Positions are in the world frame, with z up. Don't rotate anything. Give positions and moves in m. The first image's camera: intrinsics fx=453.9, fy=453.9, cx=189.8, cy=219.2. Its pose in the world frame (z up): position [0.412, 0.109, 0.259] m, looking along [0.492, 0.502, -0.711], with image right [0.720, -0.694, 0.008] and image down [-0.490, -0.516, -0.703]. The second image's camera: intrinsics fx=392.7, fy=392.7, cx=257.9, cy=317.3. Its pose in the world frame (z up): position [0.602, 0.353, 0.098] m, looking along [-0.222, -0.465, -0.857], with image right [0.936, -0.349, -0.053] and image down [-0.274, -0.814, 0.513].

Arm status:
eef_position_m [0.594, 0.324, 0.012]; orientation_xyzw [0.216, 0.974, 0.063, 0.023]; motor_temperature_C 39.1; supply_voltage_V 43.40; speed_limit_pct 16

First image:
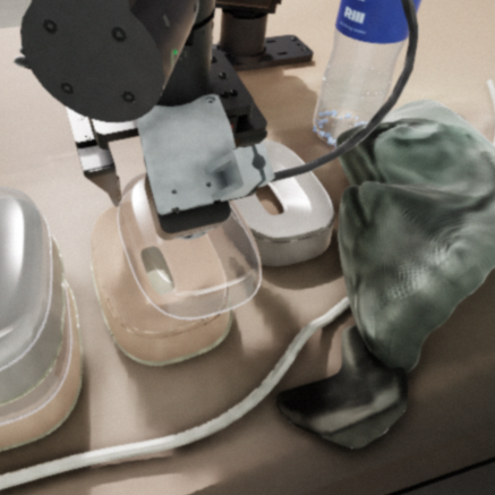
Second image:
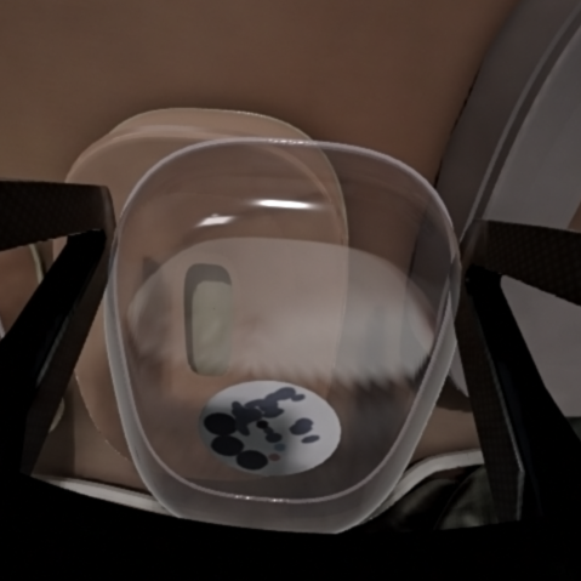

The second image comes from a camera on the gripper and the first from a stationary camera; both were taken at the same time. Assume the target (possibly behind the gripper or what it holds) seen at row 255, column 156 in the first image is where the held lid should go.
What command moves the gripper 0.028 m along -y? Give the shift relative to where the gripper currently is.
[0.000, -0.028, 0.000]
